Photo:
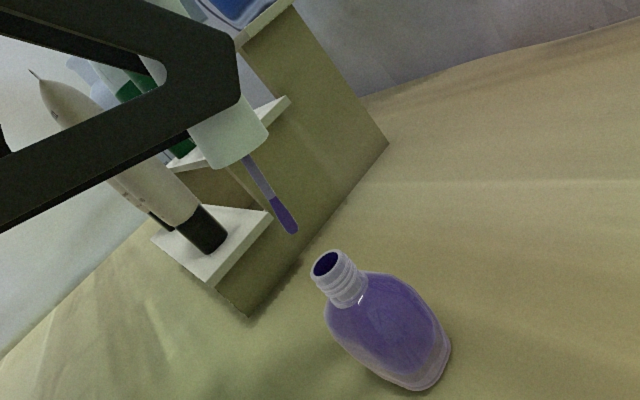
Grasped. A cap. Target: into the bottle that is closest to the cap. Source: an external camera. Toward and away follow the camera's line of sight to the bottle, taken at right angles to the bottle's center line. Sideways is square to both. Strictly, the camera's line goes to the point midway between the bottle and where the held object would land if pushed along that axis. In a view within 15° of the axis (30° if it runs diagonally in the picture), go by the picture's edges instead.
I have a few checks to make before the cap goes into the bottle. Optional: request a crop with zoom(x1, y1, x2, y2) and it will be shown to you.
zoom(200, 140, 390, 330)
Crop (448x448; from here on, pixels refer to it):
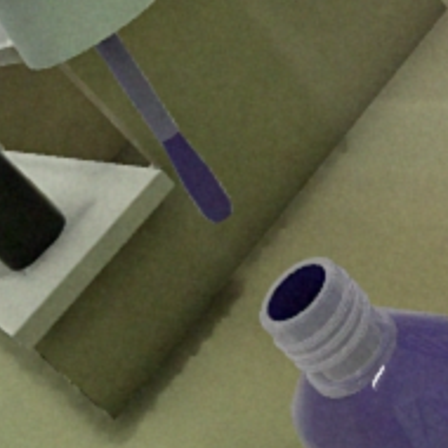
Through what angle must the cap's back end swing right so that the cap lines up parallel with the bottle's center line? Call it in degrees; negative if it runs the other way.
-9
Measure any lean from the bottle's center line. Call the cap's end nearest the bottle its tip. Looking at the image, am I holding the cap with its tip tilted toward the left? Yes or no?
Yes
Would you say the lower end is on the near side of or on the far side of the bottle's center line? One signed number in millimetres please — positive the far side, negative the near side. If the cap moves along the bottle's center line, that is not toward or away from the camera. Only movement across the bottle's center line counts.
+1.8
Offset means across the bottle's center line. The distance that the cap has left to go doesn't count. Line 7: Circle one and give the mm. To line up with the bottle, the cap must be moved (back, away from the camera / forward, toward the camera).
Forward, toward the camera, 1.8 mm
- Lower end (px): (222, 215)
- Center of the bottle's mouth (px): (295, 291)
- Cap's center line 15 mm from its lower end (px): (157, 117)
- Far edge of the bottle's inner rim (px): (283, 278)
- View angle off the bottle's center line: 60 deg
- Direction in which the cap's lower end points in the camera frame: [0.48, 0.79, 0.38]
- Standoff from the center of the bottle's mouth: 13.8 mm
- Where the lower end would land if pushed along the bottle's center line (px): (289, 287)
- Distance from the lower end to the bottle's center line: 1.8 mm
